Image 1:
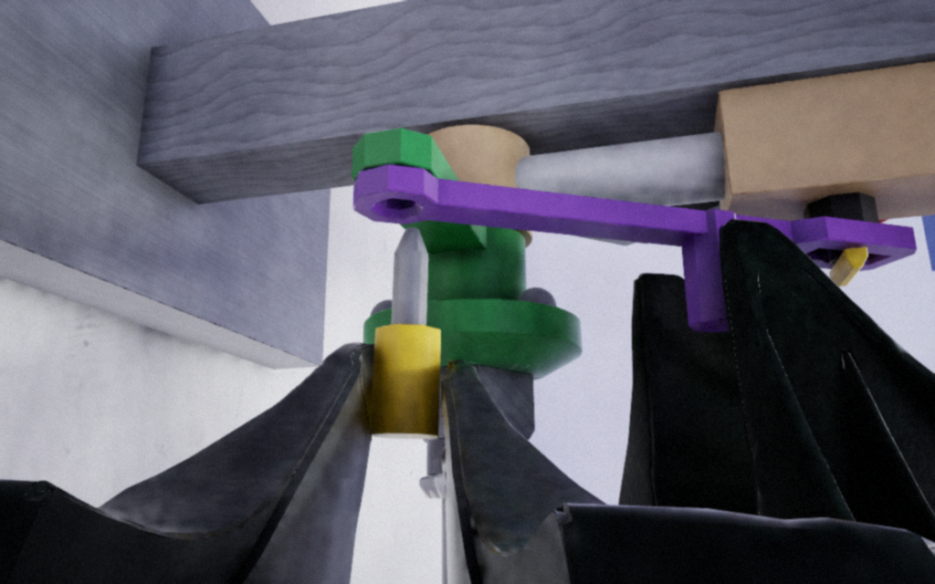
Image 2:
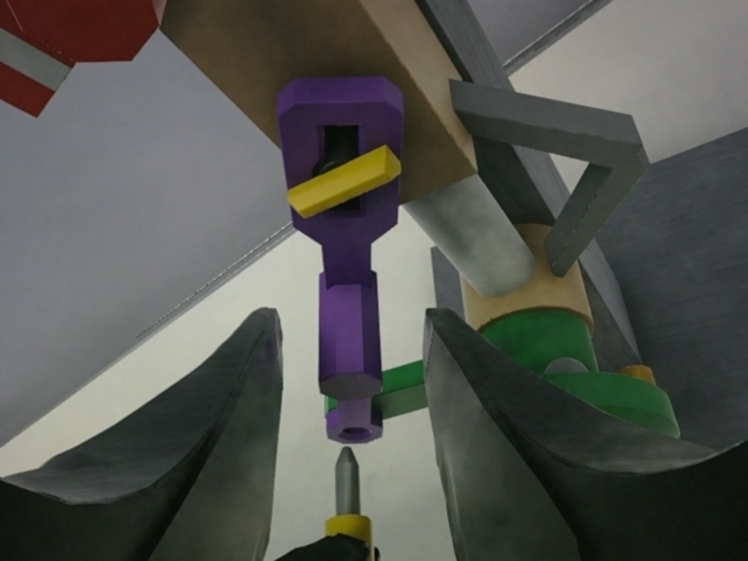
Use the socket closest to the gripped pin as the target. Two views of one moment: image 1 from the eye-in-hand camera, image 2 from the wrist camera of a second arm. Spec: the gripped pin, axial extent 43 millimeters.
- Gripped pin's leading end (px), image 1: [412, 229]
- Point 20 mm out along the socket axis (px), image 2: [357, 496]
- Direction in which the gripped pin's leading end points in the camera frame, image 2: [-0.05, -0.83, 0.55]
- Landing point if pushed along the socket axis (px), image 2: [346, 430]
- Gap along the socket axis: 5.4 mm
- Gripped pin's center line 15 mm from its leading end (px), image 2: [347, 496]
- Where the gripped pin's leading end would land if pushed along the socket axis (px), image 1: [412, 205]
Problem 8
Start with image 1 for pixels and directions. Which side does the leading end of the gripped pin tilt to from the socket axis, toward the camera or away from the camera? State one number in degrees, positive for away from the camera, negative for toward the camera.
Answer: 0
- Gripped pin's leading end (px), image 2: [346, 447]
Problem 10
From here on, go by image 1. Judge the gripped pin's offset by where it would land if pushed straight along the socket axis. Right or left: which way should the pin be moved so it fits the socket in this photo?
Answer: left
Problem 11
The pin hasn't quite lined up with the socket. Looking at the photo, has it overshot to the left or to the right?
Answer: It has overshot to the right.
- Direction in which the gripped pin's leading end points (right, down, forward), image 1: [0.01, -0.96, 0.27]
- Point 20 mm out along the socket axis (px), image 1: [395, 298]
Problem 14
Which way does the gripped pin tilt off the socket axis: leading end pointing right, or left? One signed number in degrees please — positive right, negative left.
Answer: 1
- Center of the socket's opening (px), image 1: [397, 208]
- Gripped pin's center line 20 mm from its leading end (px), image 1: [409, 321]
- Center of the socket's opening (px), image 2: [354, 433]
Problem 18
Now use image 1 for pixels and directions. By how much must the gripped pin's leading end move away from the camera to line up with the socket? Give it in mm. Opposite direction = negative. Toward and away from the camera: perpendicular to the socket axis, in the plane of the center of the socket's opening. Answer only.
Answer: 2.1
